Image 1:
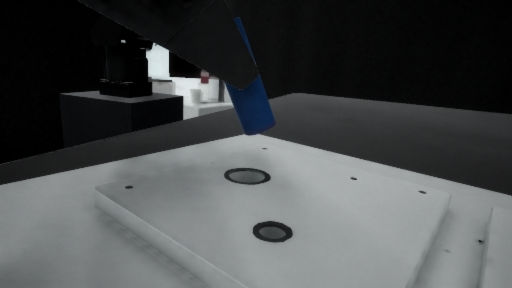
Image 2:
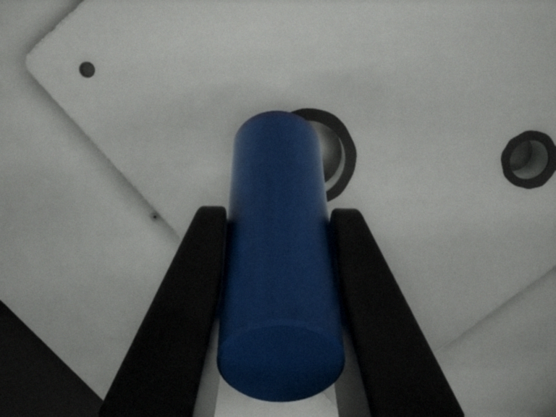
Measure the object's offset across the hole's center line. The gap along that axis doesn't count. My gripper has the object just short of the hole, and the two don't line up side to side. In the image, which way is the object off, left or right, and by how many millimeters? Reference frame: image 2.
Left, 7 mm
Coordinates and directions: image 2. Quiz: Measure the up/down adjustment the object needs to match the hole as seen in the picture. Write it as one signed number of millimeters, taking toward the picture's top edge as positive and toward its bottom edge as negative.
-6 mm
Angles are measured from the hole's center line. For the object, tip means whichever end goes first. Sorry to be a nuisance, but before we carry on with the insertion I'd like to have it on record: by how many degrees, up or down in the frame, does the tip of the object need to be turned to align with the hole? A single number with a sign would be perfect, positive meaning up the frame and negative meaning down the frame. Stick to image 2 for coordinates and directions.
-23°
